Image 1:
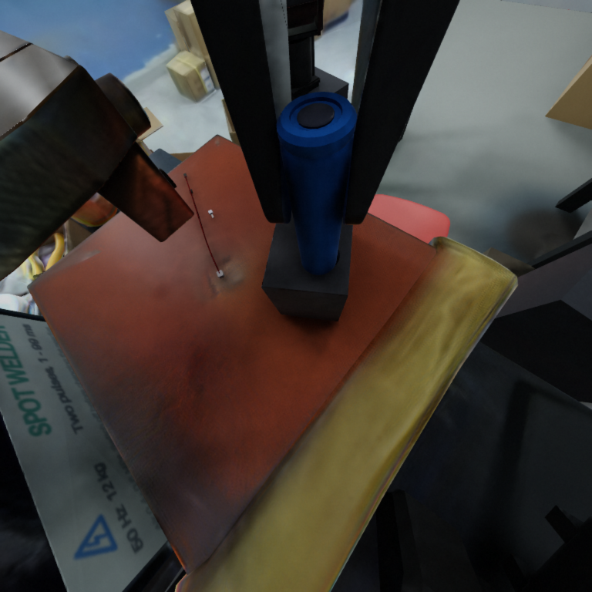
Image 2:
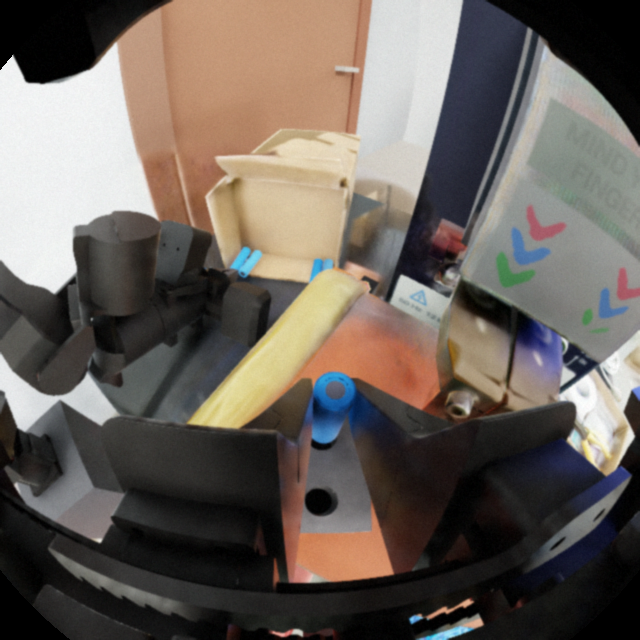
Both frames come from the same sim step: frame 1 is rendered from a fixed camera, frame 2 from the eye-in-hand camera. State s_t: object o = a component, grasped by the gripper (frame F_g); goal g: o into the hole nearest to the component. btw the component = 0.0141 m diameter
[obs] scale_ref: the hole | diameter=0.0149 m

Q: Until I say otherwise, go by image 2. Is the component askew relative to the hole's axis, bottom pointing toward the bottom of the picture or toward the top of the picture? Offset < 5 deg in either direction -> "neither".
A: neither
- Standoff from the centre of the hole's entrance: 0.2 mm
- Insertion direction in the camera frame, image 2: [-0.06, 0.61, 0.79]
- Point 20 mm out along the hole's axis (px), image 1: (322, 221)
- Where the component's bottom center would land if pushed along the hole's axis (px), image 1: (318, 260)
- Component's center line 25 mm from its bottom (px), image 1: (317, 216)
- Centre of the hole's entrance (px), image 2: (321, 435)
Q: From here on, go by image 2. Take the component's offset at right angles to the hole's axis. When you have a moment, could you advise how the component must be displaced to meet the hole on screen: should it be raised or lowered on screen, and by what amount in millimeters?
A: Lowered, 2.8 mm
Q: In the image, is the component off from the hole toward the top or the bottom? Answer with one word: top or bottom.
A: top
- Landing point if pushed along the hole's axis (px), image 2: (323, 429)
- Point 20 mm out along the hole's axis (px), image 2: (325, 424)
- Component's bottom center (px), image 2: (323, 429)
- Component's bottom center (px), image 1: (318, 260)
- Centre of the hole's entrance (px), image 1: (321, 254)
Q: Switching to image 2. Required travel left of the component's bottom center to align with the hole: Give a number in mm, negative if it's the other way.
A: 0.9
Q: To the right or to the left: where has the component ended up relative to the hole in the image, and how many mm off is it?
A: To the right, 0.9 mm
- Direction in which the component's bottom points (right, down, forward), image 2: [-0.06, 0.61, 0.79]
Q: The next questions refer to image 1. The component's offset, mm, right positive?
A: -1.1 mm
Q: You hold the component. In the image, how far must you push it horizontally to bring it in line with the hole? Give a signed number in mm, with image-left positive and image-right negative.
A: -1.1 mm
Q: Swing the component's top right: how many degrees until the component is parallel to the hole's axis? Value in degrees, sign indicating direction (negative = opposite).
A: 0
